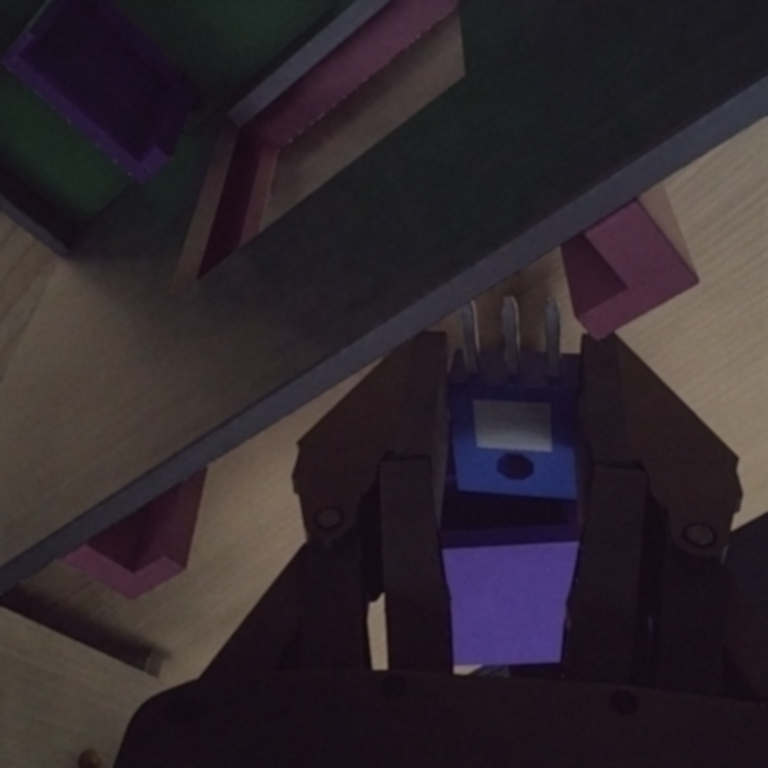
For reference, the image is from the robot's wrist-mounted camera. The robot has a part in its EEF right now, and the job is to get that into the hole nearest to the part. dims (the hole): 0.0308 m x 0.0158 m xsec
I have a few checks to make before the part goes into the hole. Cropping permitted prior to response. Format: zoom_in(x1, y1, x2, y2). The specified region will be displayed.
zoom_in(330, 220, 650, 540)
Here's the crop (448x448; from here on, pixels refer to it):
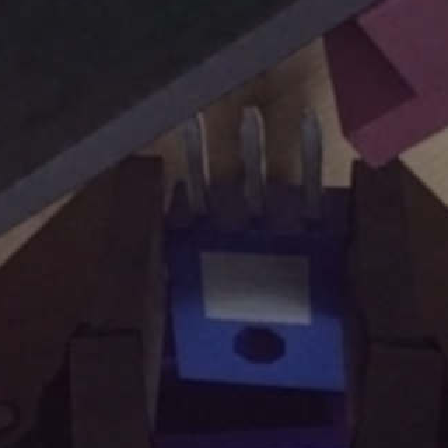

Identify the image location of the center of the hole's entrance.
[230, 391]

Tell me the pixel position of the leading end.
[265, 359]

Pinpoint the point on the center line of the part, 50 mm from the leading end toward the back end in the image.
[251, 103]

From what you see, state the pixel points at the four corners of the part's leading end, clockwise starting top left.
[189, 329], [351, 340], [346, 392], [178, 379]

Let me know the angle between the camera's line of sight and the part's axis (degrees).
43°

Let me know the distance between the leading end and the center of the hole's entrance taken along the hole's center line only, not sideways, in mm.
1.0 mm

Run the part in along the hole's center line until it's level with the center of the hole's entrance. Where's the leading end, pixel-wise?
[265, 363]

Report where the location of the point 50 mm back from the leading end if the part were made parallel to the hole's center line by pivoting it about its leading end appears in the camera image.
[255, 110]

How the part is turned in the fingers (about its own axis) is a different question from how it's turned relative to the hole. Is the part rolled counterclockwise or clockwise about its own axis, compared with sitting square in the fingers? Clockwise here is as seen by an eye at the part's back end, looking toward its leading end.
clockwise

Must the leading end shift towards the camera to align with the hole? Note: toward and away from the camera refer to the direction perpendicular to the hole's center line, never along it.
yes

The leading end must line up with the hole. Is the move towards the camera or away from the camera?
towards

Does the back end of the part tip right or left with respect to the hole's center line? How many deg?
left, 1°

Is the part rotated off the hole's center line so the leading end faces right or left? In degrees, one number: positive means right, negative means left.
1

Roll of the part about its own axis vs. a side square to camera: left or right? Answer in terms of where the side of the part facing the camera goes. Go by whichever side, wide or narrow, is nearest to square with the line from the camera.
left

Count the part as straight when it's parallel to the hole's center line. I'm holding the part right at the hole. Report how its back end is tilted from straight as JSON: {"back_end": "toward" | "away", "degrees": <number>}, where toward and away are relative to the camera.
{"back_end": "away", "degrees": 2}

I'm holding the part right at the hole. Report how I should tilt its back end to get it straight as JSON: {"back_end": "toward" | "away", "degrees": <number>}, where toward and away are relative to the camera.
{"back_end": "toward", "degrees": 2}

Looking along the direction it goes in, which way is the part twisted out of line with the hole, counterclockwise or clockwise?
It's twisted 11° clockwise out of line.

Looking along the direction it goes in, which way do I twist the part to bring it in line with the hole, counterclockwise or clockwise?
Twist it 11° counterclockwise.

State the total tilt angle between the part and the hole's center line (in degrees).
2°
